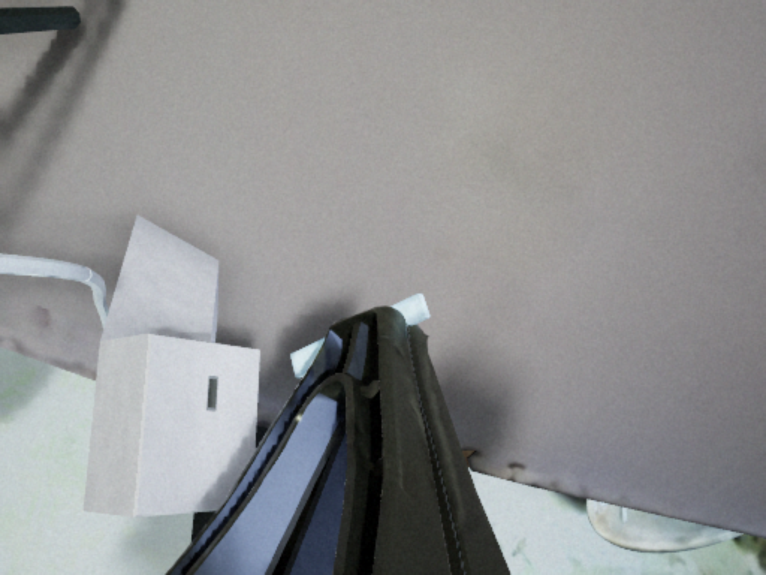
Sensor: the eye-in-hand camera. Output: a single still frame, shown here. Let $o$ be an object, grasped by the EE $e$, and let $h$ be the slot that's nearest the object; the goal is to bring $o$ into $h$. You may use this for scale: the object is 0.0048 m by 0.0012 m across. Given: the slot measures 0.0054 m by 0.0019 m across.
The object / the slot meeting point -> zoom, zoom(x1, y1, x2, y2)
zoom(190, 300, 350, 460)
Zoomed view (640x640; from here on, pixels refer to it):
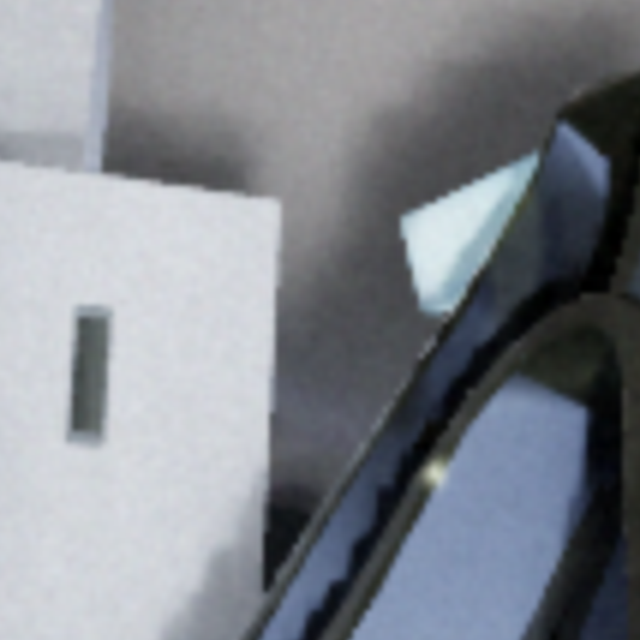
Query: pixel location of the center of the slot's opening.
(89, 375)
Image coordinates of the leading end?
(418, 266)
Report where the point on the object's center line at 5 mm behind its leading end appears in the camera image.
(491, 232)
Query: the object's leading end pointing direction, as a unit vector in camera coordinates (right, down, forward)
[-0.74, 0.38, 0.56]
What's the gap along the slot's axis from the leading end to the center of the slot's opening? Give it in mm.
14.0 mm
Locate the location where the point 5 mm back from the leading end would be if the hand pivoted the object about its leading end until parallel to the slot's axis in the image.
(494, 259)
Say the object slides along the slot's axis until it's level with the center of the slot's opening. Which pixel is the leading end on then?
(222, 285)
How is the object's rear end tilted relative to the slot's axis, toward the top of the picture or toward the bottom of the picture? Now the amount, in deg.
Up, 15 deg
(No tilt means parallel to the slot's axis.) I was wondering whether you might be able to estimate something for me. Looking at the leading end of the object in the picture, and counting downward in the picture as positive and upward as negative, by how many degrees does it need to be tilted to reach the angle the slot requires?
-15°
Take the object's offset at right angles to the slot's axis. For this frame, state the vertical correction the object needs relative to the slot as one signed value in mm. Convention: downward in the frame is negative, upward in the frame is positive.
-3.8 mm
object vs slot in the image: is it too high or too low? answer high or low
high
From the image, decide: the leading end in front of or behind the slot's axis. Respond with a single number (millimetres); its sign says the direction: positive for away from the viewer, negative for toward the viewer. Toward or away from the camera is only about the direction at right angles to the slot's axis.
8.3
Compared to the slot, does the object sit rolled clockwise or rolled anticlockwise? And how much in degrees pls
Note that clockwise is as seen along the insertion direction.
Anticlockwise, 4 deg
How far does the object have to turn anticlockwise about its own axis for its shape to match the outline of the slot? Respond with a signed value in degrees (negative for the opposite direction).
-4
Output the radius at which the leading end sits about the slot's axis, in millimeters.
9.2 mm
